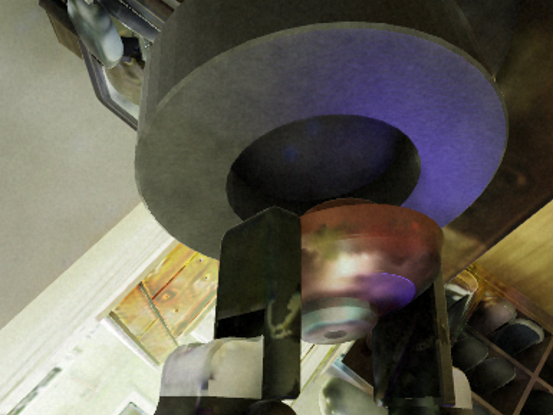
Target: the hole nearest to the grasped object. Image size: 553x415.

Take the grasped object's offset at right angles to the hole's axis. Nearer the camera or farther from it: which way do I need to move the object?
Nearer the camera.
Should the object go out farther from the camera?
No
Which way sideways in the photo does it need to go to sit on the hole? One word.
left
